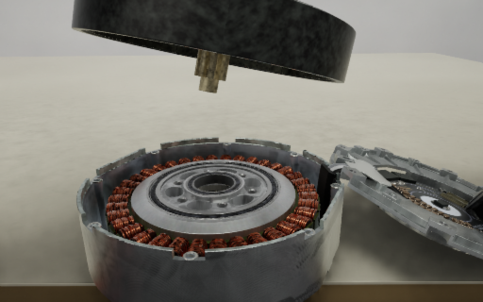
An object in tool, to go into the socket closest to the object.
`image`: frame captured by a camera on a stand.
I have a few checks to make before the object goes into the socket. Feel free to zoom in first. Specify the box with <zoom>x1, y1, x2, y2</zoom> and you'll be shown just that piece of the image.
<zoom>80, 0, 340, 260</zoom>
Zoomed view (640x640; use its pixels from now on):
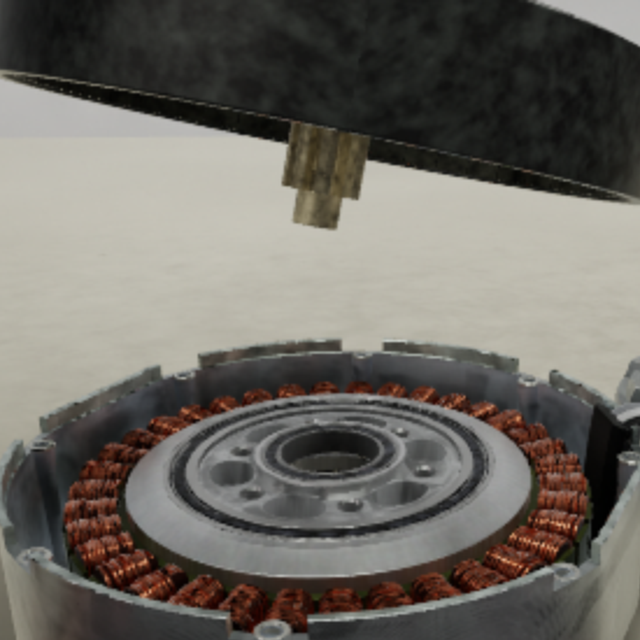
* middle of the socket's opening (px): (330, 450)
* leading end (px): (314, 225)
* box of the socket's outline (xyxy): [280, 430, 379, 472]
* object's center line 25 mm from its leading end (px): (347, 35)
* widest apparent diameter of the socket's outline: 99 px
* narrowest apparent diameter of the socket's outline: 41 px
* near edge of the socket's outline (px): (331, 472)
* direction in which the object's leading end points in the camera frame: [-0.19, 0.96, 0.19]
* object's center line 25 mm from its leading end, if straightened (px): (306, 29)

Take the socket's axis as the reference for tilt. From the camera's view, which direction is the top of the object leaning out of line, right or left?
Right

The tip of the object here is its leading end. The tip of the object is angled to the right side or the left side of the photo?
It is angled to the left side.

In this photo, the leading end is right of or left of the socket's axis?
left

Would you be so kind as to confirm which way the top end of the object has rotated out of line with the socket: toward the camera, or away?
Away

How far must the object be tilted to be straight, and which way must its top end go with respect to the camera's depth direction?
8 degrees, top end toward the camera

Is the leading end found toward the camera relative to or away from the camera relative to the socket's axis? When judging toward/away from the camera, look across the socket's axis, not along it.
toward

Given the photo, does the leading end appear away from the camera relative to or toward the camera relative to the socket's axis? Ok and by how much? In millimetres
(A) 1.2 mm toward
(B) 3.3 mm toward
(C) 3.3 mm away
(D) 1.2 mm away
B
